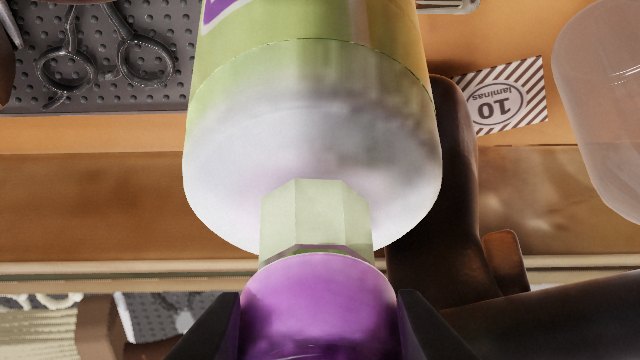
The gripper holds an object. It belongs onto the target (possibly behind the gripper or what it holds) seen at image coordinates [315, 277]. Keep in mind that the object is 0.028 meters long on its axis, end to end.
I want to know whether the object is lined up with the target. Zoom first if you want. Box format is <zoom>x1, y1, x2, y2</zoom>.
<zoom>150, 90, 420, 360</zoom>
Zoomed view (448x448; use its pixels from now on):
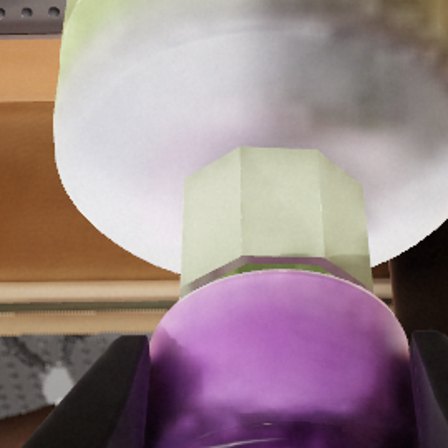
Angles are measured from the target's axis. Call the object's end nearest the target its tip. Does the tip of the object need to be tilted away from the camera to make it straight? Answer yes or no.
no
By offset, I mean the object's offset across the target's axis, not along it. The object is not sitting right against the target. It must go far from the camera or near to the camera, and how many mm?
Far from the camera, by 1.6 mm.
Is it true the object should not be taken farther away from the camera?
No
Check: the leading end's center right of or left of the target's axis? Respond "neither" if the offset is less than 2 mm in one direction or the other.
neither
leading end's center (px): x=278, y=351
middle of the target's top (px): x=274, y=311
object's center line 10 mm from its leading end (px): x=280, y=431
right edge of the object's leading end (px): x=407, y=347
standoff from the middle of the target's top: 6.0 mm
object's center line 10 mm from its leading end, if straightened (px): x=280, y=437
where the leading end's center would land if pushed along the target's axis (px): x=276, y=303
